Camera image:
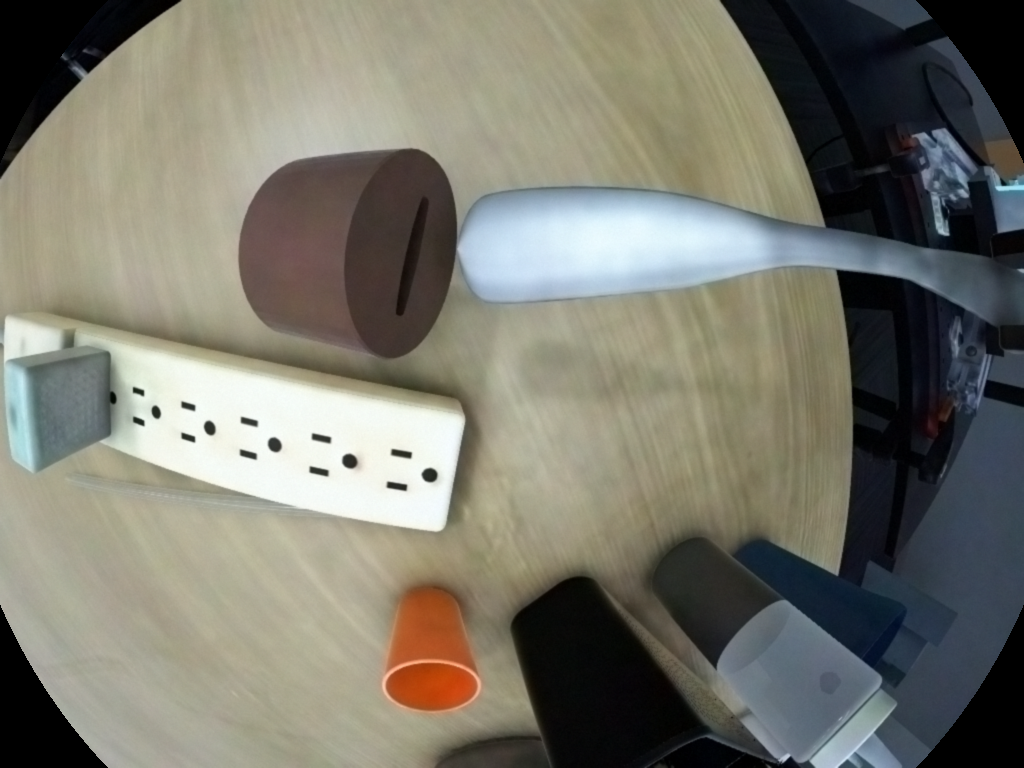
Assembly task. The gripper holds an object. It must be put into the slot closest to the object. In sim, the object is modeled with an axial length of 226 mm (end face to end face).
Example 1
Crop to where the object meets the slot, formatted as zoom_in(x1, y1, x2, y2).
zoom_in(240, 40, 780, 580)
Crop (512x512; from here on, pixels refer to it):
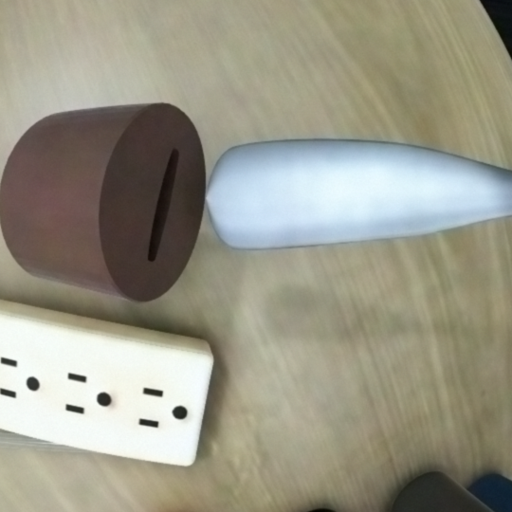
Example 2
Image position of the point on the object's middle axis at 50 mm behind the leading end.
[456, 194]
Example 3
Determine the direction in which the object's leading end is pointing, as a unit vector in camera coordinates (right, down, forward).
[-0.98, -0.01, 0.20]
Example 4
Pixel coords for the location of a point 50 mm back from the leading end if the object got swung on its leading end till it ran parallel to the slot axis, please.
[457, 246]
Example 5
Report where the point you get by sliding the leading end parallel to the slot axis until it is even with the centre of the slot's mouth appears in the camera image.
[161, 193]
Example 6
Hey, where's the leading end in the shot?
[207, 198]
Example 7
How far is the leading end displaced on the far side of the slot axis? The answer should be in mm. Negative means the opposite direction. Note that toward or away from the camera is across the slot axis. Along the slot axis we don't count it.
-1.6
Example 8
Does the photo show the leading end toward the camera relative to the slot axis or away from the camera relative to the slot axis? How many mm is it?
Toward, 1.6 mm
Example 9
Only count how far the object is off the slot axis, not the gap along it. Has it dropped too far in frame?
No
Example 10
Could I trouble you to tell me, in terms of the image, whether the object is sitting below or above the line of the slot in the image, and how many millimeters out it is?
Above, 2.3 mm
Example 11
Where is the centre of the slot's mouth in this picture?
[163, 204]
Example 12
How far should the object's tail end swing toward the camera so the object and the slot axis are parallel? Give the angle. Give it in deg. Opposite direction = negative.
4.4
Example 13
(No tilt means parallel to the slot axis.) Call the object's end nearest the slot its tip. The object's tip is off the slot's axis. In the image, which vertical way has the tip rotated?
Down
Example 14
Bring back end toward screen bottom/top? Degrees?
Toward screen bottom, 11.8°
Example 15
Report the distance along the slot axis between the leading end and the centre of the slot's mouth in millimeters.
11.0 mm
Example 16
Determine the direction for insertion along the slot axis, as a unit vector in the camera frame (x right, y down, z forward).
[-0.95, -0.22, 0.21]
